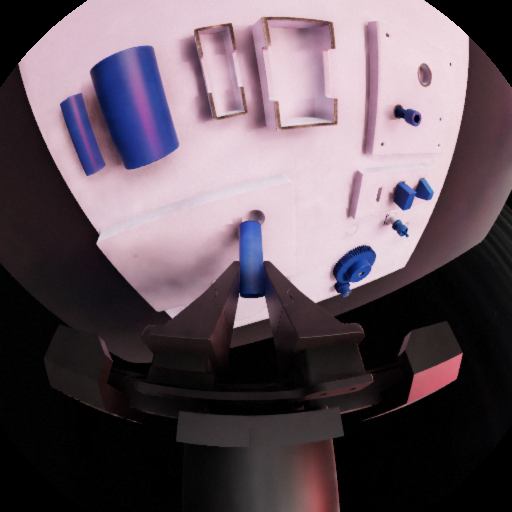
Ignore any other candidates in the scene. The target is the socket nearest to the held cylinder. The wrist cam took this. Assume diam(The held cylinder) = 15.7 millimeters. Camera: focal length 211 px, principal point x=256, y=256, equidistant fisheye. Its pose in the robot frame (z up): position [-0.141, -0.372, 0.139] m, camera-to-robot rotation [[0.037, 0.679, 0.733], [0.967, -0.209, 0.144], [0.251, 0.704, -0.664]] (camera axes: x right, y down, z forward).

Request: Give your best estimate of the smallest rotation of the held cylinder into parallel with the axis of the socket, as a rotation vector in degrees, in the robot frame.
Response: [-12, -21, 0]
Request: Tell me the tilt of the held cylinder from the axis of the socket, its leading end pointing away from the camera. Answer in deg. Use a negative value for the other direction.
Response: -18
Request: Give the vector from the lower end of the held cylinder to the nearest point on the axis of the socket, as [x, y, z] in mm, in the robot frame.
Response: [-0.1, 4.1, 0.0]
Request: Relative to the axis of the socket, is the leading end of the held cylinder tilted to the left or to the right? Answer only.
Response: Right
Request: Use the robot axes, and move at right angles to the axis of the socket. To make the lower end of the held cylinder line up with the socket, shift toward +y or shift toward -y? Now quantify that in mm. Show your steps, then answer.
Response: Move to the right ≈ 4.0 mm, along [-0.25, 0.97, 0.00]
Move further from the camera ≈ 0.9 mm, along [0.97, 0.25, 0.00]
y: 4.0 × 0.97 + 0.9 × 0.25 = 4.1 mm
=> 4.1 mm +y
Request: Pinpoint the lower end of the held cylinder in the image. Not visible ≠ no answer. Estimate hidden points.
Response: x=250, y=225
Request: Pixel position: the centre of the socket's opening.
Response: x=253, y=219
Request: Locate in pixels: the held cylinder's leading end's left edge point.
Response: x=239, y=227
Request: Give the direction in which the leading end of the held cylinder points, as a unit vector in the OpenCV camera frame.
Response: [-0.04, -0.93, 0.37]
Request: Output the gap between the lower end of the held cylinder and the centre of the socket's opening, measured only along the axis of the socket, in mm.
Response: 5.8
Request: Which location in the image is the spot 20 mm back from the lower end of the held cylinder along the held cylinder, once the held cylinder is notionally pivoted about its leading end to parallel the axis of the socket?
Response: x=257, y=244
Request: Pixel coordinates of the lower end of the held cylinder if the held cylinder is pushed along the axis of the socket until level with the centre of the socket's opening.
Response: x=248, y=220
